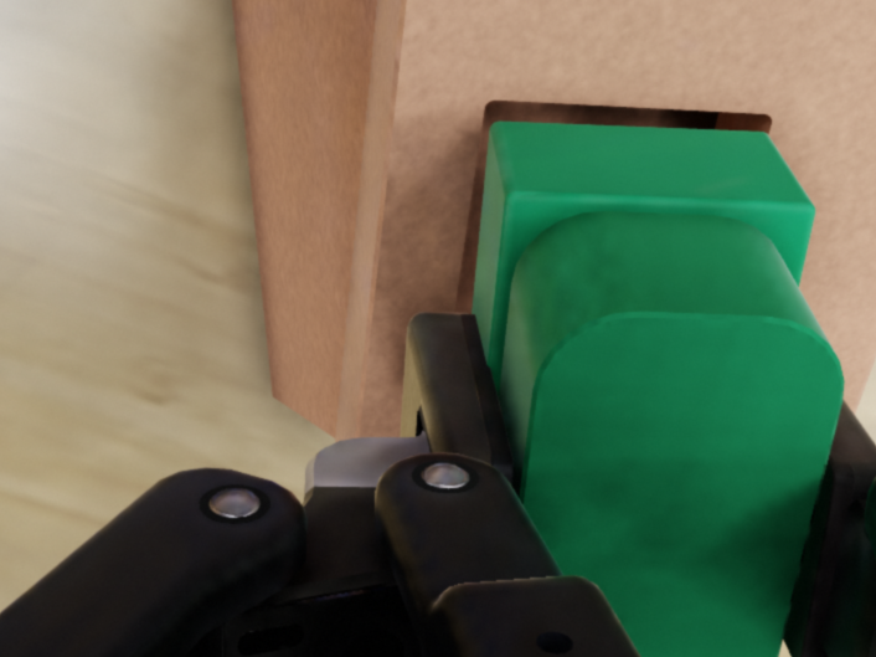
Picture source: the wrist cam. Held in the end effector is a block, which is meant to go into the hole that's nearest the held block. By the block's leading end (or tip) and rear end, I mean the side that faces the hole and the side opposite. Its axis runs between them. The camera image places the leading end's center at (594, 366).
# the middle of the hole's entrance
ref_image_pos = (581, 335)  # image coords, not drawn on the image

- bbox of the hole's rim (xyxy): [423, 99, 774, 524]
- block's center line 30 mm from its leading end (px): (637, 522)
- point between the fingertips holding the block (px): (598, 399)
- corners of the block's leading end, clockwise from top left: (490, 120), (770, 131), (682, 573), (446, 564)
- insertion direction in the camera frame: [-0.03, -0.58, 0.82]
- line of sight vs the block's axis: 33 degrees
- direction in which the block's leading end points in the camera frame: [0.01, -0.48, 0.88]
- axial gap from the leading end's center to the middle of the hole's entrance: 8.7 mm
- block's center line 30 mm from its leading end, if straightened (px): (645, 546)
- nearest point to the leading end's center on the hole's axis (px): (593, 378)
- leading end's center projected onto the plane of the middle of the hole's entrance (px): (582, 323)
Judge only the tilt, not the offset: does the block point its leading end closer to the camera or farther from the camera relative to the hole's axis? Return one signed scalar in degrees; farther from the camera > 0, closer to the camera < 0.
7
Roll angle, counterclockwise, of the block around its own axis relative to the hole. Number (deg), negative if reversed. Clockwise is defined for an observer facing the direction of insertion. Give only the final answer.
2
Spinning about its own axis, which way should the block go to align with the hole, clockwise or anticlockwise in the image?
It should go clockwise.
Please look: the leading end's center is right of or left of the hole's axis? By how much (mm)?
right, 0.5 mm
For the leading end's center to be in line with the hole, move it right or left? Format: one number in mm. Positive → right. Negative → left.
-0.5
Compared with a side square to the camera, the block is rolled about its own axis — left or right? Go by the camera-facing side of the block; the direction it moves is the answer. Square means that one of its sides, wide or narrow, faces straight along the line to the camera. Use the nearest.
right
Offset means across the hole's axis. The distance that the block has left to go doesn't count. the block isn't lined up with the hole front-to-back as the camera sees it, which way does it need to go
back, away from the camera
